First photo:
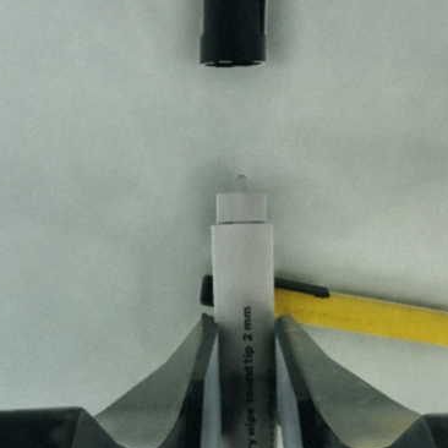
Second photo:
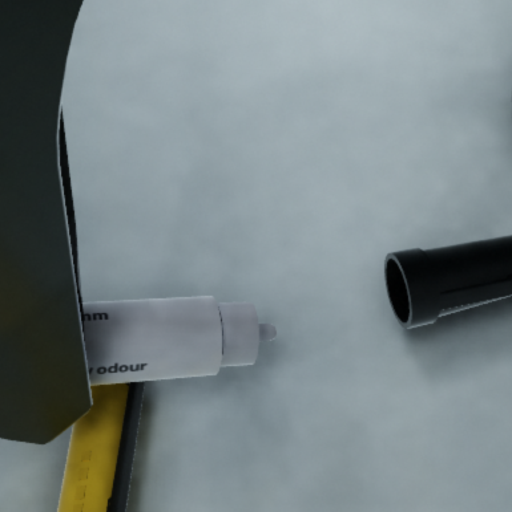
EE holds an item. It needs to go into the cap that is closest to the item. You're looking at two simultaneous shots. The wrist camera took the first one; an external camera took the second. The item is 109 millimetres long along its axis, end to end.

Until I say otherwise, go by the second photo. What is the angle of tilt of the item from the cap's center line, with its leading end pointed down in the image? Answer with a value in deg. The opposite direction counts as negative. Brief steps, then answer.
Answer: Leading end at [276, 331]
30 mm back along its center line: [124, 342]
If it were straight, that would be at [127, 366]
The difference has a component of 24.0 px up in the image
At about 5.2 px/mm, that's 24.0 / 5.2 = 4.6 mm
Its rear end leans asin(4.6 / 30) = 9° that way, so its leading end points down in the image
So: 9
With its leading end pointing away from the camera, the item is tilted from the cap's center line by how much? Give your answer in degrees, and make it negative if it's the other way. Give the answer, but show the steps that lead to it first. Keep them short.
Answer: If it were straight, the item would be seen about 83° from end-on
It's seen about 73° from end-on
Its rear end leans 83 - 73 = 10° toward the camera, so its leading end points away from the camera
So: 10
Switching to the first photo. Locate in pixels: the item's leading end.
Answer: [241, 174]
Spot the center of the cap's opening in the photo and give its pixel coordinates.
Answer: [233, 64]
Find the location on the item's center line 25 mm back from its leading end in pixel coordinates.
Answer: [244, 271]
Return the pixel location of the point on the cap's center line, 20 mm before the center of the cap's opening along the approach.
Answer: [234, 147]
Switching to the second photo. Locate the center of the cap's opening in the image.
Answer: [397, 290]
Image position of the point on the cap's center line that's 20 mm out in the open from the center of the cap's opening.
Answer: [306, 311]
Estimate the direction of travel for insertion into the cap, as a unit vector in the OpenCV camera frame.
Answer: [0.95, -0.20, 0.23]
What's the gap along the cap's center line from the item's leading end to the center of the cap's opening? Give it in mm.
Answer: 26.9 mm
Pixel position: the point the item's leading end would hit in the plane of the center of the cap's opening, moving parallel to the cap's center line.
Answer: [399, 302]
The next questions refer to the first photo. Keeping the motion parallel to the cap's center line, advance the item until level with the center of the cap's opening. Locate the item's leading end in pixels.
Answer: [239, 64]
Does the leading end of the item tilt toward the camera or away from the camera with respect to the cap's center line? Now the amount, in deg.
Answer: Away, 14 degrees
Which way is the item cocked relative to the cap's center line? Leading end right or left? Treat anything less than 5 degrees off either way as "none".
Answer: none
